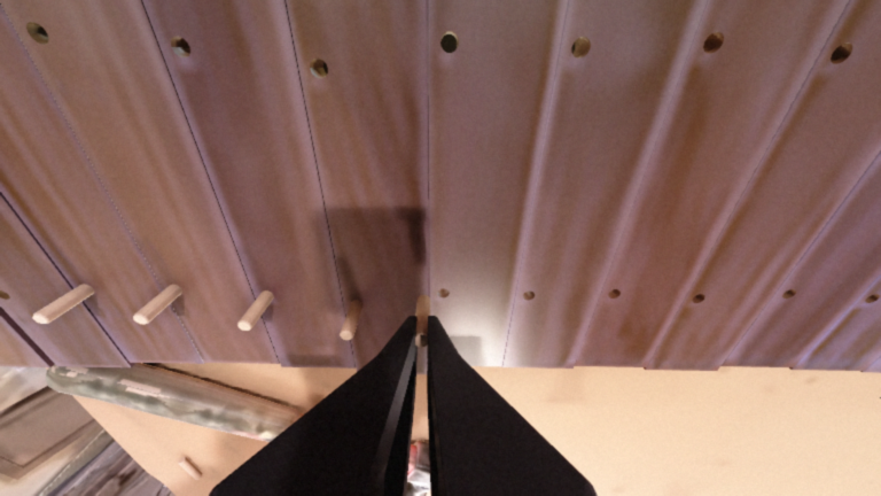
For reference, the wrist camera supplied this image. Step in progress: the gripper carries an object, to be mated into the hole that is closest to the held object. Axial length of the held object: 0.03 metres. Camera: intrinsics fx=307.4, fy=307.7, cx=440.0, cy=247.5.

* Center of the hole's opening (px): x=443, y=293
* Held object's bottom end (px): x=424, y=300
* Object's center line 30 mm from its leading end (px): x=421, y=340
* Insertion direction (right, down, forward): [0.00, -0.52, 0.86]
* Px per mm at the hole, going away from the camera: 1.7
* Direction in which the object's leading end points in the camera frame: [-0.02, -0.28, 0.96]
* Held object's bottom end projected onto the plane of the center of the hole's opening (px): x=425, y=285

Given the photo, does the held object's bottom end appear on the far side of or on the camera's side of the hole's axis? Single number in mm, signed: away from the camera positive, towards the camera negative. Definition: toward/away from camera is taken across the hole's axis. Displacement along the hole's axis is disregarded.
-3.9

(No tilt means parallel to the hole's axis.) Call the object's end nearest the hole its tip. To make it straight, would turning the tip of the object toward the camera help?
Yes
